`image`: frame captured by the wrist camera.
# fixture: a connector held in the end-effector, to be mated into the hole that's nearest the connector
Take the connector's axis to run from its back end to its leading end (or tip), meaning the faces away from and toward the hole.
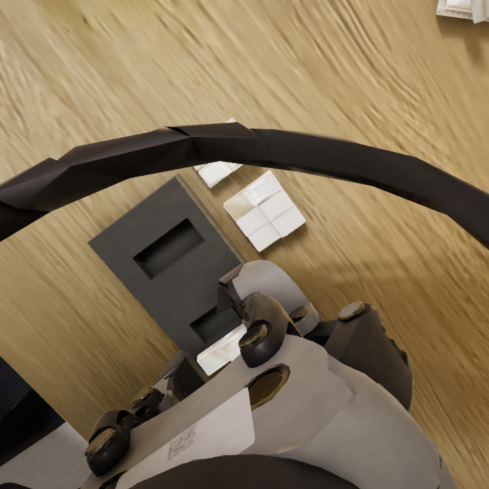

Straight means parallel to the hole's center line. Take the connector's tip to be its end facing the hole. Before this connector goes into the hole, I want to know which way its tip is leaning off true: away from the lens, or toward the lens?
Away from the lens
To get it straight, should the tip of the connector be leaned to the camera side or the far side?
Lean it 7.5° to the camera side.
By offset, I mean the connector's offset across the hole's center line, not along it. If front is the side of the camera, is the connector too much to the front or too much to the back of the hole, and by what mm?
Too much to the back, 11 mm.
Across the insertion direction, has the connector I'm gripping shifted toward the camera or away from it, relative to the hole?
It has shifted away from the camera.
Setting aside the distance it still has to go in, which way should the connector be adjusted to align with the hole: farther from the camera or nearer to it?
Nearer
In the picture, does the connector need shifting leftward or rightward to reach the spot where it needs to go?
It needs shifting leftward.
